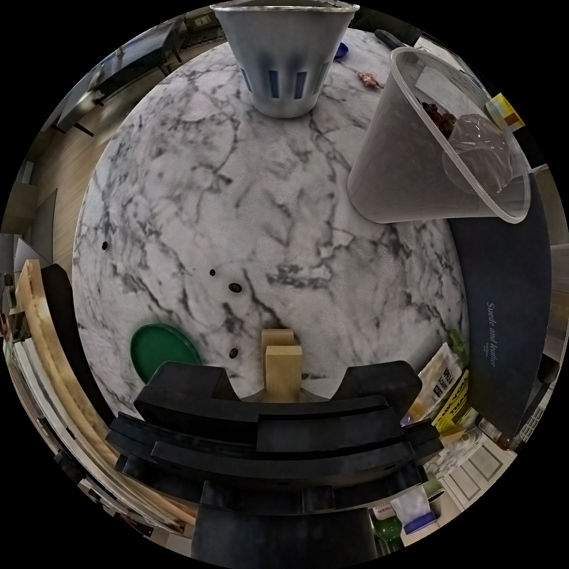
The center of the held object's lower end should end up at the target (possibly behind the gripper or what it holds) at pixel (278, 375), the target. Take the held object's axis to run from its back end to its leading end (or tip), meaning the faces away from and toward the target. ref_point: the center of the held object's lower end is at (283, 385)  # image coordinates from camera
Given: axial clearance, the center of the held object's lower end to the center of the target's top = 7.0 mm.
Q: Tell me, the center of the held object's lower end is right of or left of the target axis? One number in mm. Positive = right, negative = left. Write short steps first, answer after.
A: Leading end at (283, 385), target at (278, 375)
Gap along the axis ≈ 7.0 mm
Pushed straight on, it lands at (283, 380)
Its miss has a component of 5.3 px right
Scale that way ≈ 1.2 px/mm
Offset = 5.3 / 1.2 = 4.4 mm
Final answer: 4.4

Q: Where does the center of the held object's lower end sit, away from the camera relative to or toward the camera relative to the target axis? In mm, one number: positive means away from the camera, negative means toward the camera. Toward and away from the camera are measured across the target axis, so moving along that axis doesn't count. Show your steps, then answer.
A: Leading end at (283, 385), target at (278, 375)
Gap along the axis ≈ 7.0 mm
Pushed straight on, it lands at (283, 380)
Its miss has a component of 5.4 px away from the camera
Scale that way ≈ 0.98 px/mm
Offset = 5.4 / 0.98 = 5.5 mm
Final answer: 5.5

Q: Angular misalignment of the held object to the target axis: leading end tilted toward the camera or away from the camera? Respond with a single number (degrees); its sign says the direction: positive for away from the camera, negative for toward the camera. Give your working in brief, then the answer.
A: Leading end at (283, 385)
10 mm back along its center line: (283, 392)
If it were straight, that would be at (283, 392)
The difference has a component of 0.5 px away from the camera
At about 1.0 px/mm, that's 0.5 / 1.0 = 0.5 mm
Its back end leans asin(0.5 / 10) = 3° that way, so its leading end points toward the camera
Final answer: -3

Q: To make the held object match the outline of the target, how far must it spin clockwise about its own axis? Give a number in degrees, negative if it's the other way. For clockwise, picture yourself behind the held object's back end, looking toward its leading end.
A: -1
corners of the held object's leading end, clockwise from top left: (267, 345), (301, 345), (297, 416), (269, 415)
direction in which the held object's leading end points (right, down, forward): [0.00, -0.14, 0.99]
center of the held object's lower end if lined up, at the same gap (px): (278, 379)
